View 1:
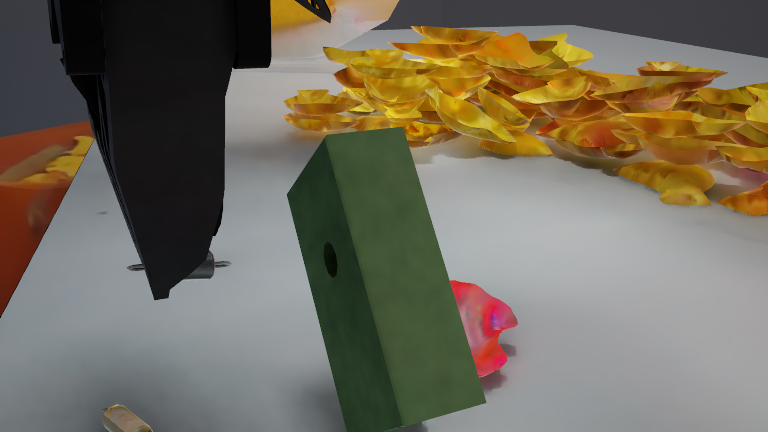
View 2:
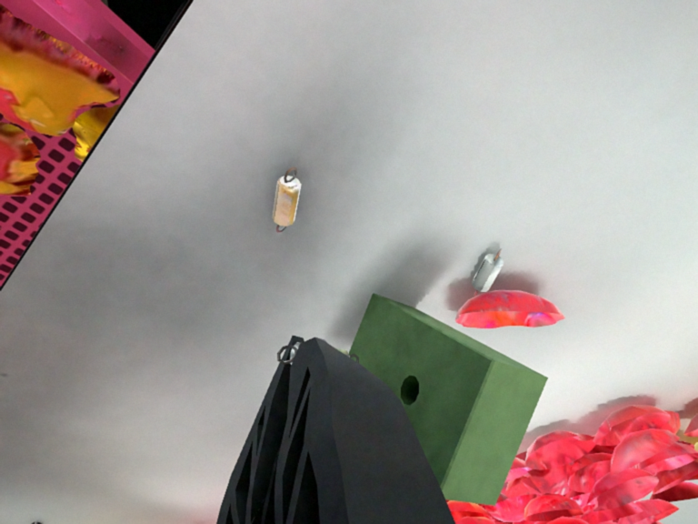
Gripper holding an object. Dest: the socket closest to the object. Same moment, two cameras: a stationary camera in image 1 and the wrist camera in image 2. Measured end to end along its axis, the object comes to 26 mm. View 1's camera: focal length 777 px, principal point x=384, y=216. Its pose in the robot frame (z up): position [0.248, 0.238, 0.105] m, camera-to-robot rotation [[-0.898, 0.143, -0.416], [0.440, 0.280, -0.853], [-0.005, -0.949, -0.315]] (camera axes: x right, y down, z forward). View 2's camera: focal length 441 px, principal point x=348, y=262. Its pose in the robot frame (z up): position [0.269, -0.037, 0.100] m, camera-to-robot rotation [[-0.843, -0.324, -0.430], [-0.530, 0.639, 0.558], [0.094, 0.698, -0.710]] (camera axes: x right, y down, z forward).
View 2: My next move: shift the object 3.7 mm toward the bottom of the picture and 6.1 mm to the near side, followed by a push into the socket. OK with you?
No. That move goes the wrong way. Swing the object's back end 6° toward the top of the picture and 5° to the far side, pivoting on its leading end. Move the object 3.7 mm toward the bottom of the picture and 6.1 mm to the far side. Then slide it straight in.
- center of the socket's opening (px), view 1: x=330, y=259
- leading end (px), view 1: x=232, y=263
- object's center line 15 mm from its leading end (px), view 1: x=173, y=266
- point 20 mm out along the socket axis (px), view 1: x=257, y=272
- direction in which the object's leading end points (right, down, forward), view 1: [0.89, -0.01, 0.45]
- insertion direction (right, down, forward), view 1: [0.90, -0.14, 0.42]
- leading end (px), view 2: x=358, y=363
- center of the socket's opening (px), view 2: x=409, y=390
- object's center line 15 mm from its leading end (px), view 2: x=314, y=358
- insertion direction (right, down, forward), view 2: [0.84, 0.32, 0.43]
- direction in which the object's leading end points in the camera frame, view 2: [0.82, 0.23, 0.53]
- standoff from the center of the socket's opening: 24.6 mm
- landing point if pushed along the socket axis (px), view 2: x=423, y=381
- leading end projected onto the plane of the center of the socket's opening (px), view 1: x=320, y=248
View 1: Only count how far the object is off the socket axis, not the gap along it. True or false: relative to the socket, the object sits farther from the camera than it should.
True
